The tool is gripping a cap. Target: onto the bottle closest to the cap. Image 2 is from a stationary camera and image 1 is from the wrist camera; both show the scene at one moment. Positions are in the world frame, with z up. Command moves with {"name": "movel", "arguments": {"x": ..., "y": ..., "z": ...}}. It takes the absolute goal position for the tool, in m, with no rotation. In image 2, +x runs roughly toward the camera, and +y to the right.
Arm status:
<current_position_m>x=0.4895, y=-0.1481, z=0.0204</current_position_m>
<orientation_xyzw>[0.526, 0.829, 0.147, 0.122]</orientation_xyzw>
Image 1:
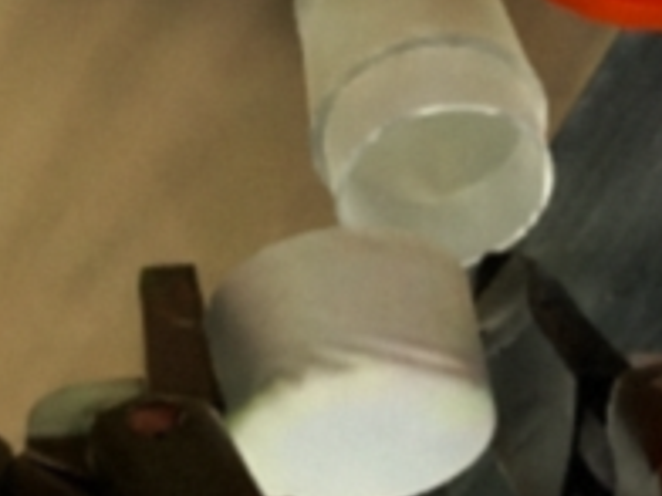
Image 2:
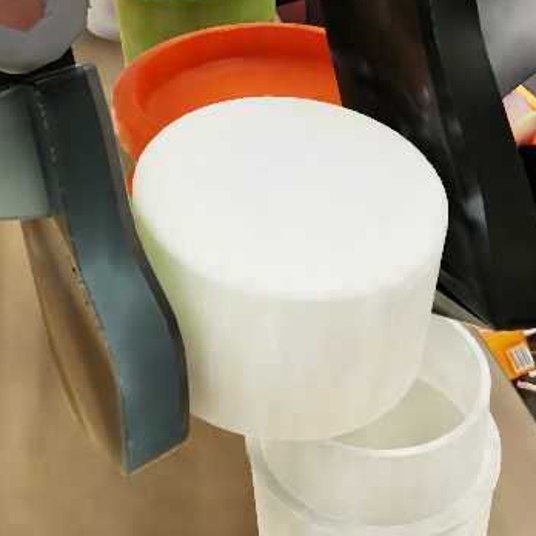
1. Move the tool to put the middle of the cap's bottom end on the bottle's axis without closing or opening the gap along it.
{"name": "movel", "arguments": {"x": 0.4793, "y": -0.1355, "z": 0.0204}}
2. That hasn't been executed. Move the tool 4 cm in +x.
{"name": "movel", "arguments": {"x": 0.5295, "y": -0.1481, "z": 0.0204}}
